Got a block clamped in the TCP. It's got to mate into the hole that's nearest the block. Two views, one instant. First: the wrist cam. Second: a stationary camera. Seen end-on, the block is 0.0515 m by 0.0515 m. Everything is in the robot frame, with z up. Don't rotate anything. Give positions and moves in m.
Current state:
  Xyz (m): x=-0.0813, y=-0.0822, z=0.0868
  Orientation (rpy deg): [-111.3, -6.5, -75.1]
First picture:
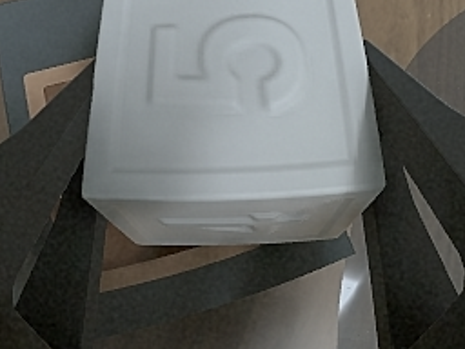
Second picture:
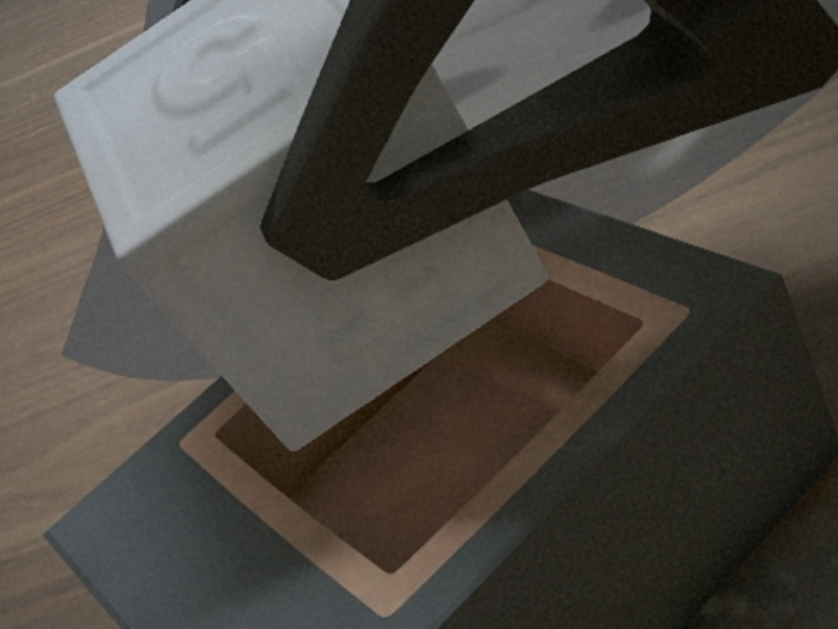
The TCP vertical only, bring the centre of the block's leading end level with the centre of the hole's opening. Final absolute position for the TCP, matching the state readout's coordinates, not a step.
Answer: x=-0.0813, y=-0.0822, z=0.0778
